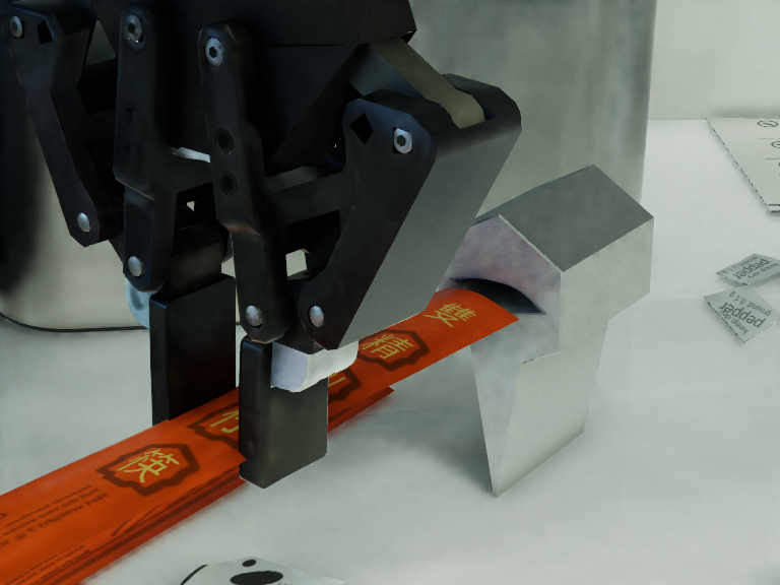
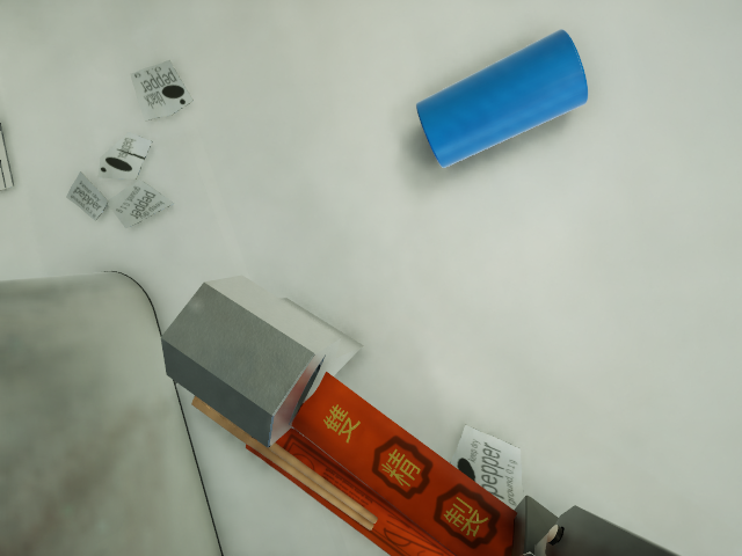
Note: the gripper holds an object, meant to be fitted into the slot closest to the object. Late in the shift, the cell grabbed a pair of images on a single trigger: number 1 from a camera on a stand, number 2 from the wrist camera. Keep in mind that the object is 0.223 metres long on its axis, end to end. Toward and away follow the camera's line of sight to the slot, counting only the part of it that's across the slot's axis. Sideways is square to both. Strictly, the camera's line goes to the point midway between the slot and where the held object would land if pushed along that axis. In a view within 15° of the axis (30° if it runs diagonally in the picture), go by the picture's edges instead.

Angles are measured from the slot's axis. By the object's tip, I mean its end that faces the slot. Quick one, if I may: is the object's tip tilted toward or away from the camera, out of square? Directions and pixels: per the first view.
Toward
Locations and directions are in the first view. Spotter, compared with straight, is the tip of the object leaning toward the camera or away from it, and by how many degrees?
Toward the camera, 2°
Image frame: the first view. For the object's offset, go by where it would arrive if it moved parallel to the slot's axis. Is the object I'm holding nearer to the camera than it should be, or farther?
It's farther than it should be.
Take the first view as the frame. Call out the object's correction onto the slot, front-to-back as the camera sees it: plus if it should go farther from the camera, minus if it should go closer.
-5.5 mm
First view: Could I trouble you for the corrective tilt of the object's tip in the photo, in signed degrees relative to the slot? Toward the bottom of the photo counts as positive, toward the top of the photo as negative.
-3°
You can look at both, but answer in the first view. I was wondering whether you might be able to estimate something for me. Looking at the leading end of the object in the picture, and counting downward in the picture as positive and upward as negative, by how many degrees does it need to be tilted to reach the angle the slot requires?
-3°
